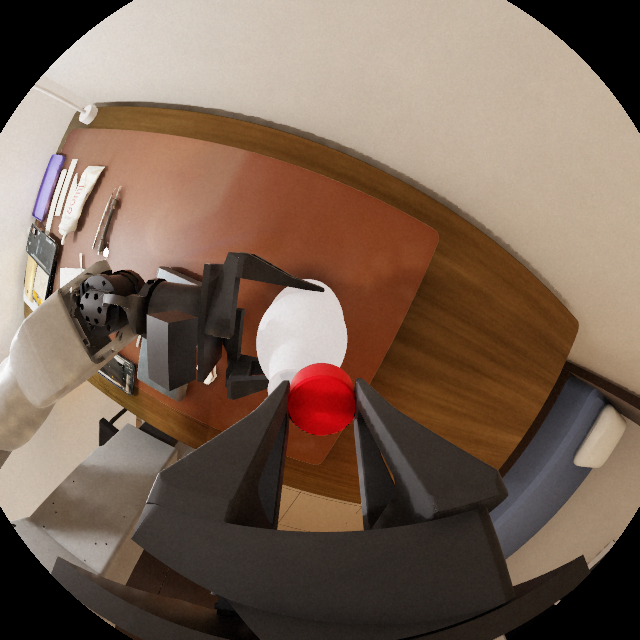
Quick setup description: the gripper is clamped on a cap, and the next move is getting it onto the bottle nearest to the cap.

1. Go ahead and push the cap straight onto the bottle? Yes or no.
No. Shift the cap 14.3 mm left and 2.3 mm away from the camera. Then guide it straight on.
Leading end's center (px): (321, 392)
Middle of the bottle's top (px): (292, 391)
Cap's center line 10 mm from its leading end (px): (321, 402)
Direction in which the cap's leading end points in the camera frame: [-0.01, -0.18, 0.98]
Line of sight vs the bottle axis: 28°
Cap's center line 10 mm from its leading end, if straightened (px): (321, 402)
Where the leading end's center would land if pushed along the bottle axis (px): (321, 390)
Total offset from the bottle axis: 14.5 mm
